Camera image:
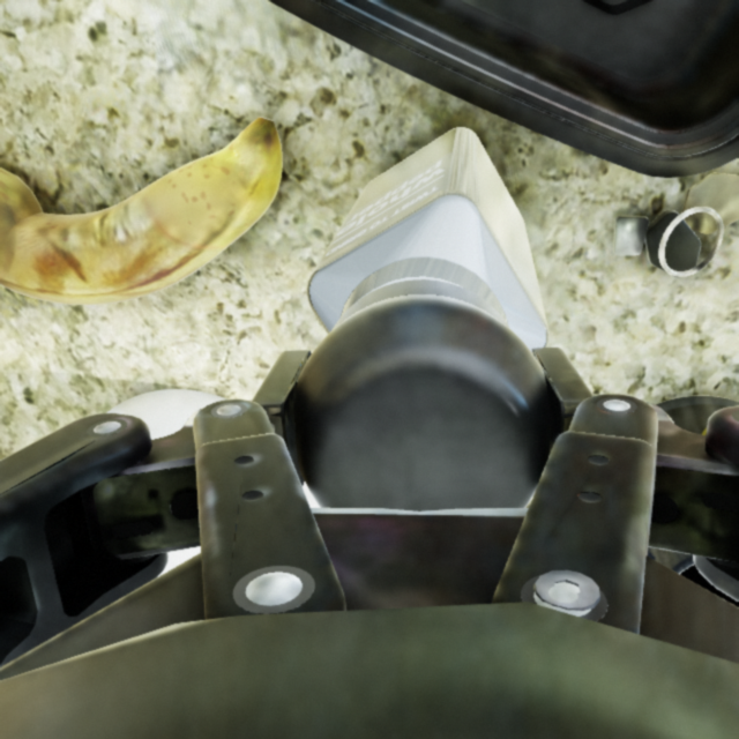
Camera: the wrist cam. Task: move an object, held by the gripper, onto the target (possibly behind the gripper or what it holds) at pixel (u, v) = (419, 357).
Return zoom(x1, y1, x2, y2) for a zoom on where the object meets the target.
zoom(230, 190, 600, 560)
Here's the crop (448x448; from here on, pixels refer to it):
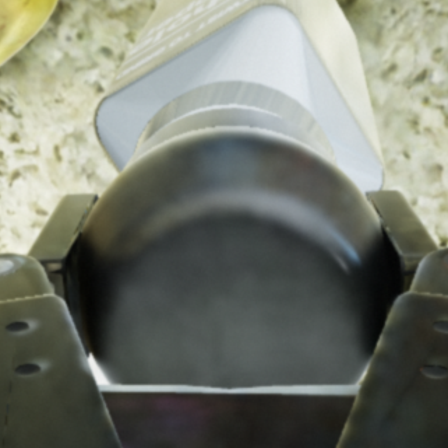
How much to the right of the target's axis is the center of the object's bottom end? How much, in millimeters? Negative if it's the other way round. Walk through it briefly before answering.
Leading end at (230, 223), target at (229, 202)
Gap along the axis ≈ 5.7 mm
Pushed straight on, it lands at (232, 210)
Its miss has a component of 3.8 px to the right
Scale that way ≈ 4.94 px/mm
Offset = 3.8 / 4.94 = 0.8 mm
Answer: 0.8
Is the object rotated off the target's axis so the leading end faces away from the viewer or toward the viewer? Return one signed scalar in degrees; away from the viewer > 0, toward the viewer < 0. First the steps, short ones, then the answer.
If it were straight, the object would be seen about 28° from end-on
It's seen about 23° from end-on
Its back end leans 28 - 23 = 5° toward the viewer, so its leading end points away from the viewer
Answer: 5
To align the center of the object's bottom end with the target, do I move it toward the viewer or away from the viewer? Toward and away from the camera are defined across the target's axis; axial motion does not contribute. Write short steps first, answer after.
Leading end at (230, 223), target at (229, 202)
Gap along the axis ≈ 5.7 mm
Pushed straight on, it lands at (232, 210)
Its miss has a component of 7.4 px away from the viewer
Scale that way ≈ 4.4 px/mm
Offset = 7.4 / 4.4 = 1.7 mm
Answer: Toward
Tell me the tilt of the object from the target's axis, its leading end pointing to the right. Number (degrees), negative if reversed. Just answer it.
-4
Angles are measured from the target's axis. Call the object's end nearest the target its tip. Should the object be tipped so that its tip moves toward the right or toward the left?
Its tip should move toward the right.
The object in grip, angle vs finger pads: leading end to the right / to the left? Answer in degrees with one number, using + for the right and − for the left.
0
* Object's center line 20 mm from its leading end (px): (231, 267)
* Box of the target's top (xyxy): [127, 104, 335, 290]
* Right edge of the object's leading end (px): (349, 238)
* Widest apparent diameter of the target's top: 209 px
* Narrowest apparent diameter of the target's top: 186 px
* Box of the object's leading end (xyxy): [112, 107, 351, 328]
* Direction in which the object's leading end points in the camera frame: [0.06, -0.38, 0.92]
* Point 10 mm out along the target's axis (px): (226, 225)
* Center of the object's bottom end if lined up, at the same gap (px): (227, 215)
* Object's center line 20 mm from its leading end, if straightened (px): (222, 276)
